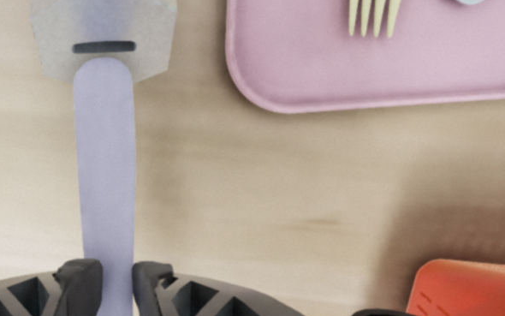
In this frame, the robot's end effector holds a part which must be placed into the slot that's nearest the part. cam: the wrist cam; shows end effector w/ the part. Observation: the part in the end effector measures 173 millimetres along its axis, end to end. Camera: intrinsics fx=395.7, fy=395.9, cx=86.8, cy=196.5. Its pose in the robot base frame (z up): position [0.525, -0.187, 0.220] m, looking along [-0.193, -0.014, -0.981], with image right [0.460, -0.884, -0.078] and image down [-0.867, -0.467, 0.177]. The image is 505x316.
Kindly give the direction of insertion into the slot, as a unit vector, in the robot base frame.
[0.73, 0.41, -0.55]

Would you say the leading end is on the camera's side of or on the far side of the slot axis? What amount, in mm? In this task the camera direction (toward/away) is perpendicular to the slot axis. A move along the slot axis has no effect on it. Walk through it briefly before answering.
Leading end at [103, 58], slot at [103, 47]
Gap along the axis ≈ 2.9 mm
Pushed straight in, it lands at [103, 52]
Its miss has a component of 5.3 px away from the camera
Scale that way ≈ 2.13 px/mm
Offset = 5.3 / 2.13 = 2.5 mm
So: far side, 2.5 mm

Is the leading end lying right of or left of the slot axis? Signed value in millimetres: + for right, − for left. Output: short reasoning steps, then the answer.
Leading end at [103, 58], slot at [103, 47]
Gap along the axis ≈ 2.9 mm
Pushed straight in, it lands at [103, 52]
Its miss has a component of 0.6 px left
Scale that way ≈ 2.9 px/mm
Offset = 0.6 / 2.9 = 0.2 mm
So: -0.2

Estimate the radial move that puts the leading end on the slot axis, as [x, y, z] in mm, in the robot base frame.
[1.3, 0.4, 2.1]
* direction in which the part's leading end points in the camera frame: [0.01, -0.92, 0.39]
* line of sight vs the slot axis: 46°
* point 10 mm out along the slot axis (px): [103, 70]
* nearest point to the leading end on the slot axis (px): [103, 53]
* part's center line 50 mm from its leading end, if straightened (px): [103, 191]
